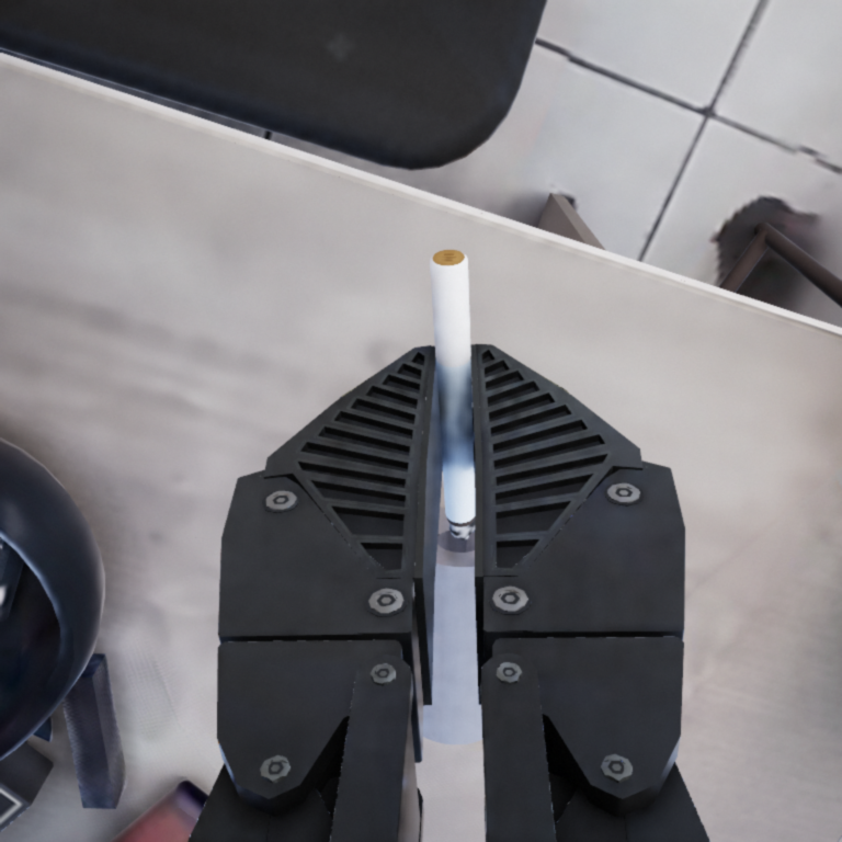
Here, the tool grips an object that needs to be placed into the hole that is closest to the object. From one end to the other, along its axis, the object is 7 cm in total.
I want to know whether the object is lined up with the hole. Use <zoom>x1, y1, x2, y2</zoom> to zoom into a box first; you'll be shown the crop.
<zoom>380, 420, 580, 620</zoom>
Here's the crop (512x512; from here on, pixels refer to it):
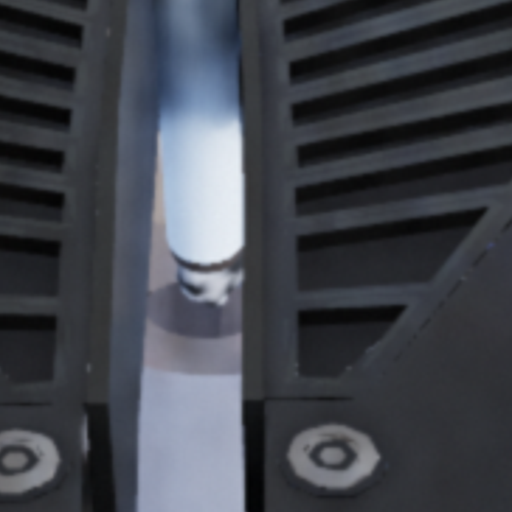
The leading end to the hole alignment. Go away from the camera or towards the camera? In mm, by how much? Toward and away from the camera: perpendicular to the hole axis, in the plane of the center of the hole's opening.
Away, 2.0 mm
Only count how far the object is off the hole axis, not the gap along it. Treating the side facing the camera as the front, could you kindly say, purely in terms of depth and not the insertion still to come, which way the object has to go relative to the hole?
Toward the back
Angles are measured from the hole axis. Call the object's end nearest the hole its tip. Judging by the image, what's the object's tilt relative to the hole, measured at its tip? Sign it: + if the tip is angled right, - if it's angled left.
3°
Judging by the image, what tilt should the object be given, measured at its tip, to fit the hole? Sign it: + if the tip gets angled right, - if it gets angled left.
-3°
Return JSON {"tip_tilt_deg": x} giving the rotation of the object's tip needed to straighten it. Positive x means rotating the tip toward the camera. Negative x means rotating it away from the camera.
{"tip_tilt_deg": 18}
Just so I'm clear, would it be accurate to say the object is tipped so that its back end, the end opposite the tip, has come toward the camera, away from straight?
Yes
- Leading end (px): (208, 293)
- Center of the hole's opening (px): (203, 307)
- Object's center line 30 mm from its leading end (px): (196, 32)
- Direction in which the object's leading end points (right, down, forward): [0.06, 0.77, 0.64]
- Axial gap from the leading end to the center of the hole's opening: 2.5 mm
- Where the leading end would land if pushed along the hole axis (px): (208, 318)
